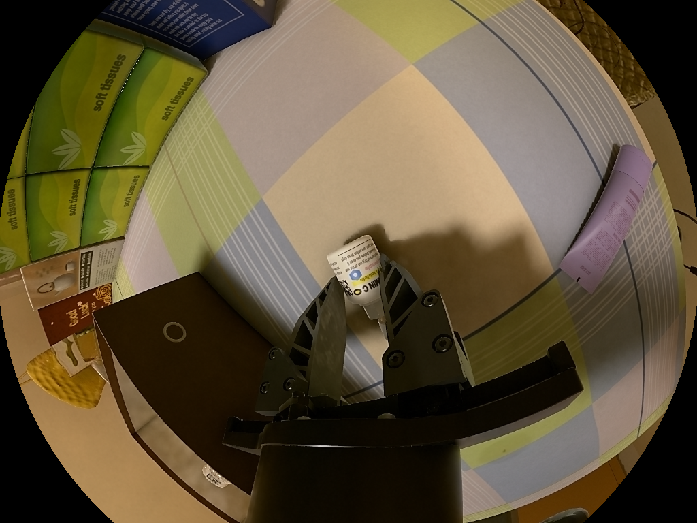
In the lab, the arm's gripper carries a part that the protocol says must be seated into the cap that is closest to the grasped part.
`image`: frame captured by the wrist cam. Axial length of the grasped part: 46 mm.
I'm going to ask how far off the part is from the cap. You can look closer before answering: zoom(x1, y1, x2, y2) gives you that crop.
zoom(340, 210, 480, 350)
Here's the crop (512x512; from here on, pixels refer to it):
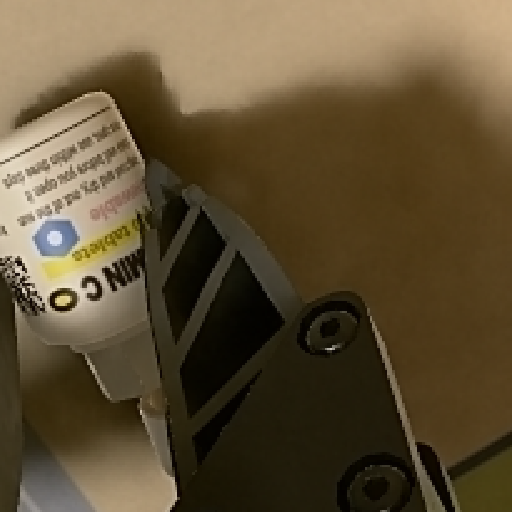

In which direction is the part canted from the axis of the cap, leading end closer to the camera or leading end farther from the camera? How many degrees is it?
Closer, 1.5°

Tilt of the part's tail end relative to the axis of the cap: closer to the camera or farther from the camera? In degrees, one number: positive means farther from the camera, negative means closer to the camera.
+1.5

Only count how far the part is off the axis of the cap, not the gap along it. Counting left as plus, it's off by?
7.6 mm

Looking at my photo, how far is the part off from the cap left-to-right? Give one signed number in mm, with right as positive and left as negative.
-7.6 mm
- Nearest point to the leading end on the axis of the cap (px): [193, 354]

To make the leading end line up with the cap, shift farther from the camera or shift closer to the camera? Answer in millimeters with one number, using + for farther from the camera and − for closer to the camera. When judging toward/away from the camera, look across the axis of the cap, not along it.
+2.3

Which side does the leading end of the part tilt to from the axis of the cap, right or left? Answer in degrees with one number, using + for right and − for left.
+7.7

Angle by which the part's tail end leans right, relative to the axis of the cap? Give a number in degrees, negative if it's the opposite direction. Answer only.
-7.7
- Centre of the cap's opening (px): [203, 384]
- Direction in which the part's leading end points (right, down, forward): [0.46, 0.89, 0.07]
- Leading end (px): [151, 372]
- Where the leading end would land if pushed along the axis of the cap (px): [162, 403]
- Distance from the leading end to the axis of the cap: 7.9 mm
